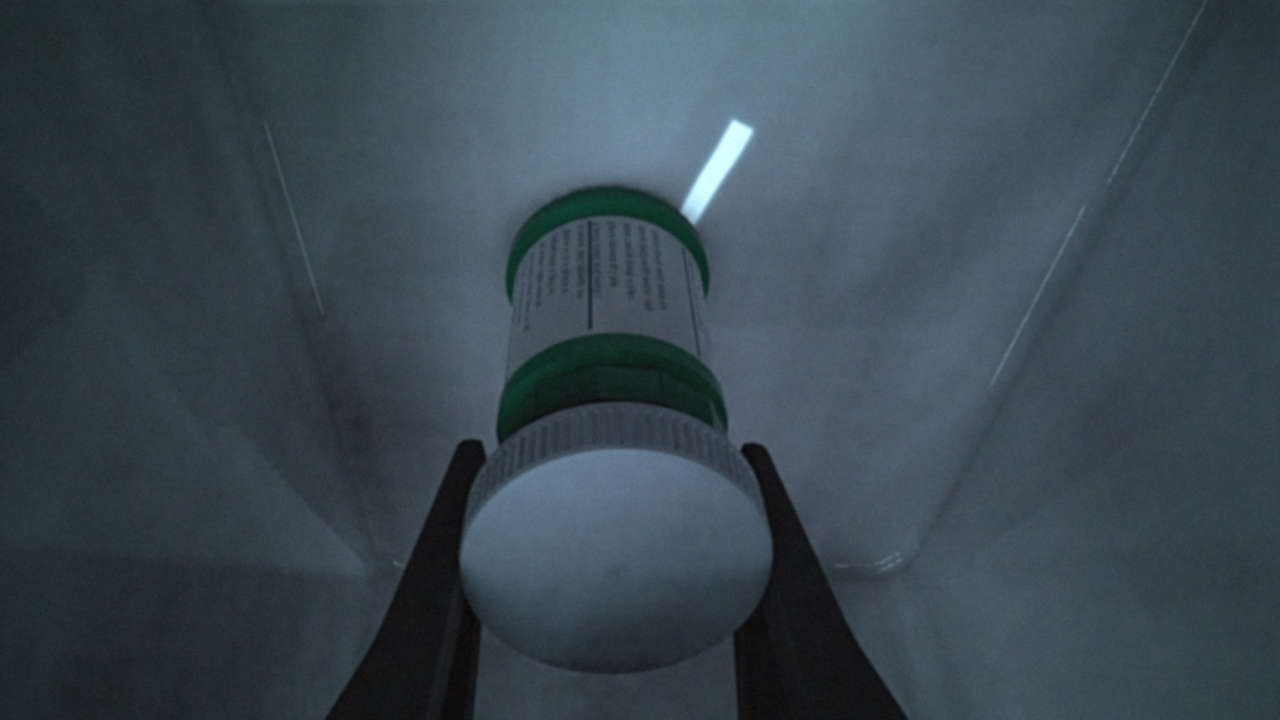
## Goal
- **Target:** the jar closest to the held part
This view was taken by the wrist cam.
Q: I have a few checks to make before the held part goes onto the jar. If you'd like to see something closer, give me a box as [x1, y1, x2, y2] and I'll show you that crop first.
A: [350, 250, 790, 690]
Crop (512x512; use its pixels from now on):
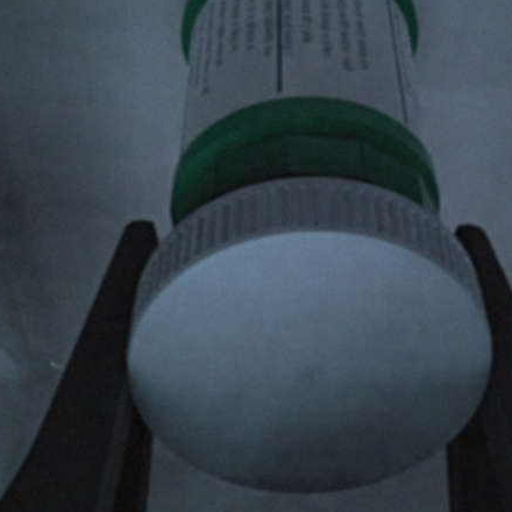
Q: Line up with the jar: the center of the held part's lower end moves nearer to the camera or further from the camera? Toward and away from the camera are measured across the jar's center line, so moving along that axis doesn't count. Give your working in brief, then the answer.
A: Leading end at (309, 319), jar at (307, 266)
Gap along the axis ≈ 9.3 mm
Pushed straight on, it lands at (307, 257)
Its miss has a component of 8.1 px nearer to the camera
Scale that way ≈ 4.83 px/mm
Offset = 8.1 / 4.83 = 1.7 mm
So: Further
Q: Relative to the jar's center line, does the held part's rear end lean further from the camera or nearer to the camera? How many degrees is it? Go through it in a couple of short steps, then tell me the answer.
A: If it were straight, the held part would be seen about 56° from end-on
It's seen about 43° from end-on
Its rear end leans 56 - 43 = 13° nearer to the camera, so its leading end points further from the camera
So: Nearer, 13°
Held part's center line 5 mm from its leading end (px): (310, 349)
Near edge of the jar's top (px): (304, 171)
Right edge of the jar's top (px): (444, 261)
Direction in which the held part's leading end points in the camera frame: [-0.05, -0.51, 0.86]
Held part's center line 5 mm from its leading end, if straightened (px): (310, 356)
